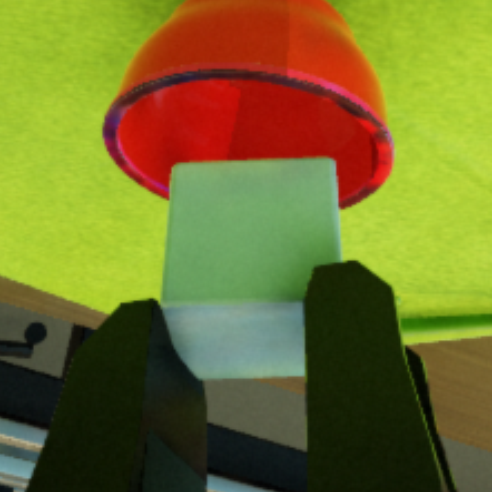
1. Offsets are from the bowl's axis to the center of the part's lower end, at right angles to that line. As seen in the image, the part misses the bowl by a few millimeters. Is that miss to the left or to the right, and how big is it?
To the right, 2.5 mm

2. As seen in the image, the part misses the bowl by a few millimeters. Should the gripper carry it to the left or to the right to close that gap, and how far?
To the left, 2.5 mm

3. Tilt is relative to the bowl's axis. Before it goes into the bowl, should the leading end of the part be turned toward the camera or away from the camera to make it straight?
toward

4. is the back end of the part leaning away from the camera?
no

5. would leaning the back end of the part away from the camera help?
yes

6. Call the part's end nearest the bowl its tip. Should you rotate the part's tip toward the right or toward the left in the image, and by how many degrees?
Toward the right, 5°

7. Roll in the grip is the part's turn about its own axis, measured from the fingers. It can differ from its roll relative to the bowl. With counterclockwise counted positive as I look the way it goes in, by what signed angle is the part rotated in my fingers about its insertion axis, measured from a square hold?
-14°

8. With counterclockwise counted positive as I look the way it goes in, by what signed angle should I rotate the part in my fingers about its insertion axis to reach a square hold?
14°
